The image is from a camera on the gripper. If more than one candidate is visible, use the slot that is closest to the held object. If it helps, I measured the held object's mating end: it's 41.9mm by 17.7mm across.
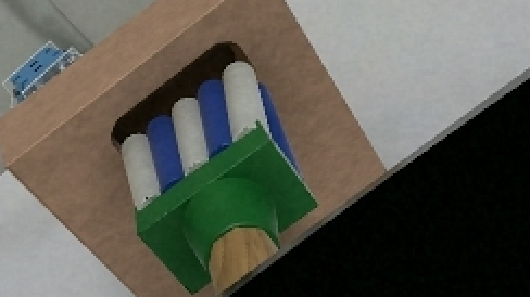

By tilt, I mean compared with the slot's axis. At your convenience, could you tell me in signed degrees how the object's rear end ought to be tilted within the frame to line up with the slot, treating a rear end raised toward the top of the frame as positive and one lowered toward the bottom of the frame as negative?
-2°

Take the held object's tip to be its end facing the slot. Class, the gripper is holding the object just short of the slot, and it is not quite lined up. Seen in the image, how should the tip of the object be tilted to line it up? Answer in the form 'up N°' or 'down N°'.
up 2°

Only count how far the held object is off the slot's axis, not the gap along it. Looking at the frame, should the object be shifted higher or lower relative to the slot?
Higher

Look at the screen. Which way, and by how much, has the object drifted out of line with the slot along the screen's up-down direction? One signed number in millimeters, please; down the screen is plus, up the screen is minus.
+2.5 mm

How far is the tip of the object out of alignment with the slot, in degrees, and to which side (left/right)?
12 degrees, right

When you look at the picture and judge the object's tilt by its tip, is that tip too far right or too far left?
The tip is too far right.
